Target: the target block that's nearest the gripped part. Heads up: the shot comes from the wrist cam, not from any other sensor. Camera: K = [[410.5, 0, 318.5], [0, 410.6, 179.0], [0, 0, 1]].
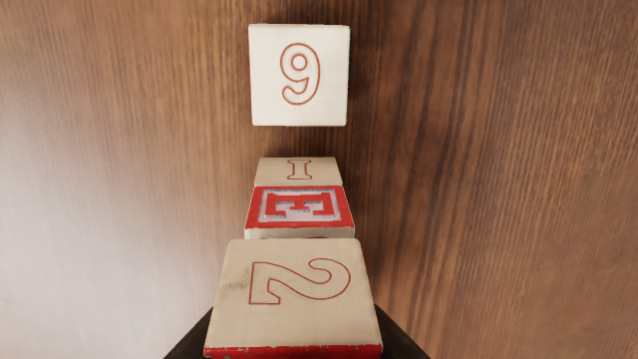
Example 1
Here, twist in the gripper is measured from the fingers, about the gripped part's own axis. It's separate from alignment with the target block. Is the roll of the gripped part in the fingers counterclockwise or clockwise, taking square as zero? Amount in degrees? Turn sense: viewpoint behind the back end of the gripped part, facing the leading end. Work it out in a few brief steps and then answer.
Across its leading end, its midline runs from (232, 287) to (355, 285)
Square in the fingers, that would run from (232, 286) to (355, 286)
So it's rolled about 1° counterclockwise
Answer: Counterclockwise, 1°

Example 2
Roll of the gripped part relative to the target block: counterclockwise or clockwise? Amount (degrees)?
Clockwise, 1°

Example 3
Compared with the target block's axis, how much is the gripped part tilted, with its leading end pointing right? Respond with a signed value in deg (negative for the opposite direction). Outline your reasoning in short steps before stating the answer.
Leading end at (294, 286)
10 mm back along its center line: (294, 318)
If it were straight, that would be at (294, 313)
The difference has a component of 0.3 px left
At about 4.48 px/mm, that's 0.3 / 4.48 = 0.1 mm
Its back end leans asin(0.1 / 10) = 1° that way, so its leading end points right
Answer: 1

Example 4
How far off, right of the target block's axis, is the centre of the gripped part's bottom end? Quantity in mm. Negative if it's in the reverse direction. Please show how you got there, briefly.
Leading end at (294, 286), target block at (300, 275)
Gap along the axis ≈ 11.3 mm
Pushed straight on, it lands at (294, 261)
Its miss has a component of 5.3 px left
Scale that way ≈ 3.66 px/mm
Offset = 5.3 / 3.66 = 1.4 mm
Answer: -1.4

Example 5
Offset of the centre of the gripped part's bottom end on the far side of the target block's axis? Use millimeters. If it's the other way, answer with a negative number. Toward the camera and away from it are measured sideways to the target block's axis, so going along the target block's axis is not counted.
-4.6

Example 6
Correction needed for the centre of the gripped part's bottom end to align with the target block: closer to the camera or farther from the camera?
Farther

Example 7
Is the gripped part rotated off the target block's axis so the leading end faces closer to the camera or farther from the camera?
Closer

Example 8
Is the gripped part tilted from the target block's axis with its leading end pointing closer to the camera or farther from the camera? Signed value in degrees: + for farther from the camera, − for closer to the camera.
-7
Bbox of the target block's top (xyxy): [243, 225, 355, 321]
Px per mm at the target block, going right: 3.6
